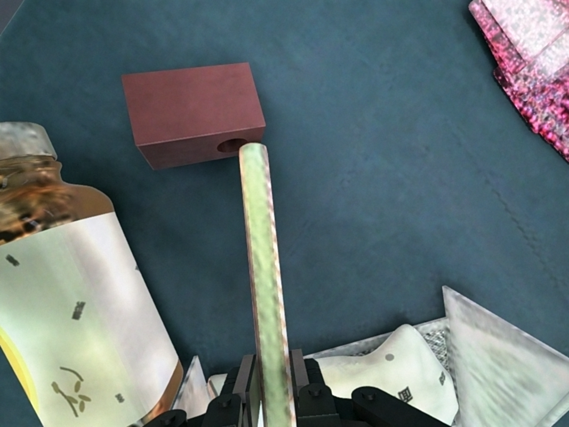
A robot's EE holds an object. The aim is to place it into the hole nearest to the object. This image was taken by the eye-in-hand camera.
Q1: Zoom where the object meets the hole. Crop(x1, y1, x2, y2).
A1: crop(180, 90, 340, 250)
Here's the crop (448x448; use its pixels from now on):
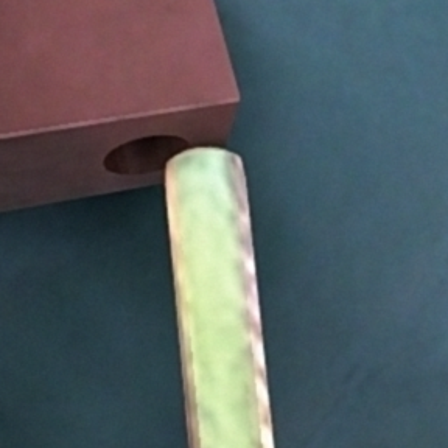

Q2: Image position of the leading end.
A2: [203, 157]

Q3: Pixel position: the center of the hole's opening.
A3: [147, 155]

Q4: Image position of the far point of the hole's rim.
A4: [153, 172]

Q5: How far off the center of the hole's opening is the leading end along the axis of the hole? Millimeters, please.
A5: 3.8 mm

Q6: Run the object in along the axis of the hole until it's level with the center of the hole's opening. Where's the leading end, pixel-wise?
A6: [198, 139]

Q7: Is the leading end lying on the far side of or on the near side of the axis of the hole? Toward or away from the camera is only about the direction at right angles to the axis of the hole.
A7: Near side

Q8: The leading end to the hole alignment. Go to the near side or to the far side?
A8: Far side

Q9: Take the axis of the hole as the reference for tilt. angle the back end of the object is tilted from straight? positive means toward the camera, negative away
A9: -2°

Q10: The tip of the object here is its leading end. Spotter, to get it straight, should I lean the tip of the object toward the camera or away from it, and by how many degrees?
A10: Away from the camera, 2°
